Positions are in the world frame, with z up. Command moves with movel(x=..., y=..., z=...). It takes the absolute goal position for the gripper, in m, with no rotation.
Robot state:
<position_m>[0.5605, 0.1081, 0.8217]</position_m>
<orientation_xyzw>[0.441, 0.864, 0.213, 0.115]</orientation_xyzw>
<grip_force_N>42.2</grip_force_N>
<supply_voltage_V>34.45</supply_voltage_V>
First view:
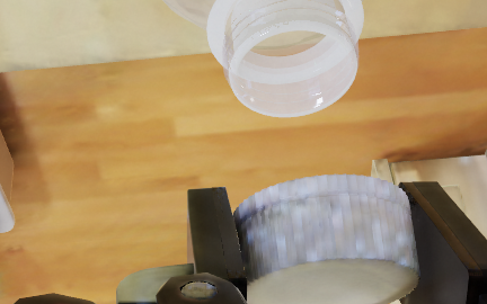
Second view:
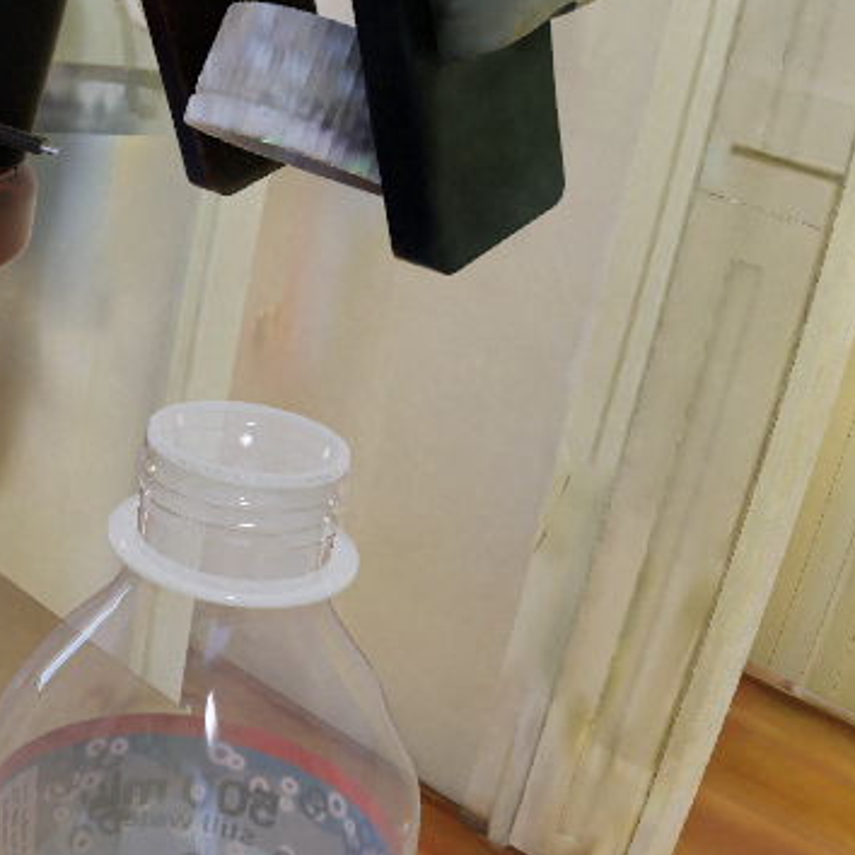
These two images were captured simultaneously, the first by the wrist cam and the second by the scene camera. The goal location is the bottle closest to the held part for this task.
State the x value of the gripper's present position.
0.5605
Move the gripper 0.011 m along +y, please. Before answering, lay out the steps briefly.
Now at [0.5605, 0.1081, 0.8217]
Move by [0.0000, 0.0110, 0.0000]
x: 0.5605 + 0.0000 = 0.5605
y: 0.1081 + 0.0110 = 0.1191
z: 0.8217 + 0.0000 = 0.8217
Final answer: movel(x=0.5605, y=0.1191, z=0.8217)
